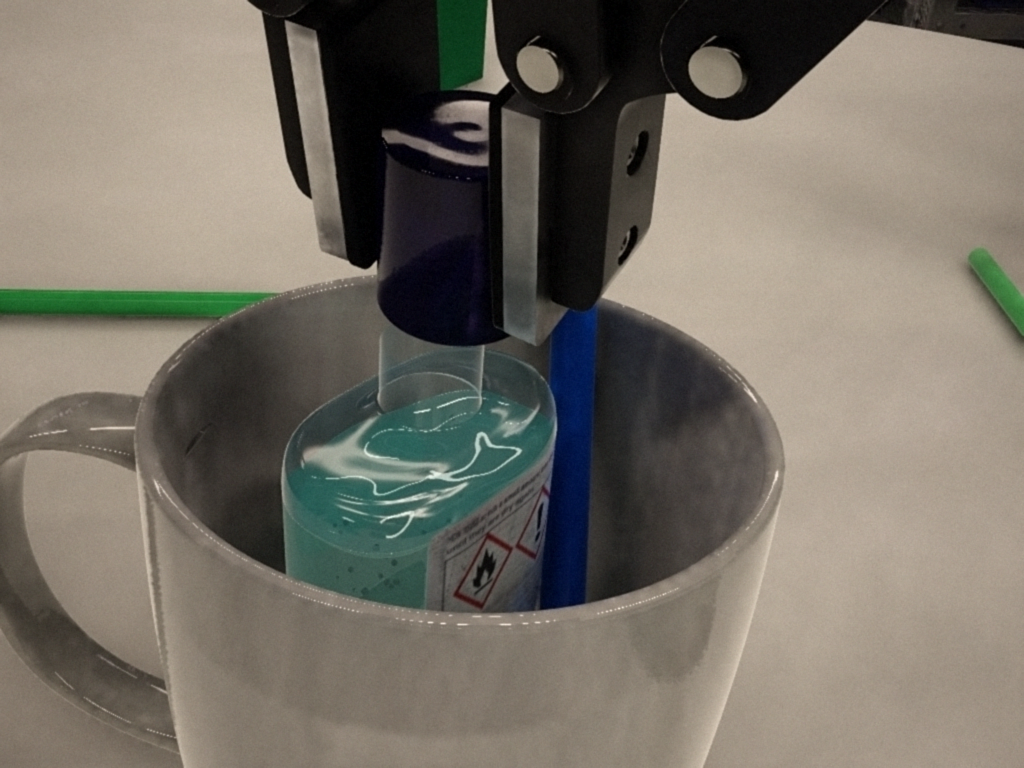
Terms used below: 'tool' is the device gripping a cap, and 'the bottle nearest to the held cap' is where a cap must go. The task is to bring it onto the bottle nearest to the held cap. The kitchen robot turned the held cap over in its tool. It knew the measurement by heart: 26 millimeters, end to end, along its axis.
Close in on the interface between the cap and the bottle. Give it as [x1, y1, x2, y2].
[190, 70, 660, 540]
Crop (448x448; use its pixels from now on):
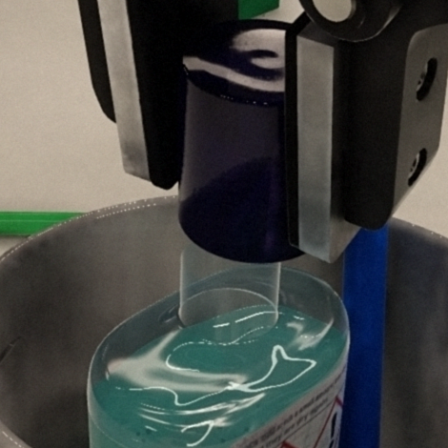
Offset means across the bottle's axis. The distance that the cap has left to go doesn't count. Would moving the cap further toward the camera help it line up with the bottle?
No
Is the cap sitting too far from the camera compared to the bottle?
No
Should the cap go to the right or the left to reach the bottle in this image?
The left
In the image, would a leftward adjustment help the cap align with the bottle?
Yes
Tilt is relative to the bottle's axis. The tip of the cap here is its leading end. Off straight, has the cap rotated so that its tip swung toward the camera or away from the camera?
Away from the camera
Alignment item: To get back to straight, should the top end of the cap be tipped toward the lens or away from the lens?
The top end should be tipped 9° away from the lens.
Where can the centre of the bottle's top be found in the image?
(227, 312)
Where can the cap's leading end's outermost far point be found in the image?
(256, 173)
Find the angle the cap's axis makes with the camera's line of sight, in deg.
53
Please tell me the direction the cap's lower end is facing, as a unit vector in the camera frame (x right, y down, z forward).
[-0.08, 0.75, 0.65]
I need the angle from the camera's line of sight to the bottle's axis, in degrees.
58
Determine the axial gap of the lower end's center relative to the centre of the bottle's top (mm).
17
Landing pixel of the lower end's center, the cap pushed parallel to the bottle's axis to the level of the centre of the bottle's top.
(248, 316)
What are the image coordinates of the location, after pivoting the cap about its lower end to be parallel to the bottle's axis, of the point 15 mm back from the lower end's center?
(259, 122)
